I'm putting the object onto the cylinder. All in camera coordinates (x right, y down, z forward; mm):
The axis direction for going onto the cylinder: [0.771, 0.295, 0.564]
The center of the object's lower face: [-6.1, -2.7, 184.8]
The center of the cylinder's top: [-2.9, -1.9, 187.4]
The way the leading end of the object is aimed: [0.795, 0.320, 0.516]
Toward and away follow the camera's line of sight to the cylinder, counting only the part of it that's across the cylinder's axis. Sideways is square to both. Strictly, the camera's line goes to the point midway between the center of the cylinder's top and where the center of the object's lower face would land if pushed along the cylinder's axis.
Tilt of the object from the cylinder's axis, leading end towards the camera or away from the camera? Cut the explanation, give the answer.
Towards

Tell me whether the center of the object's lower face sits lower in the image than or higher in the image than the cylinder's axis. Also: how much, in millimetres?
0.4 mm lower

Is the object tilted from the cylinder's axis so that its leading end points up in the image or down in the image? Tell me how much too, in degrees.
1 degree down

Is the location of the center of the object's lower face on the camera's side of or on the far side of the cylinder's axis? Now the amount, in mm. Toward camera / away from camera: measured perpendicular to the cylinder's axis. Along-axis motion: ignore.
0.3 mm to the camera's side
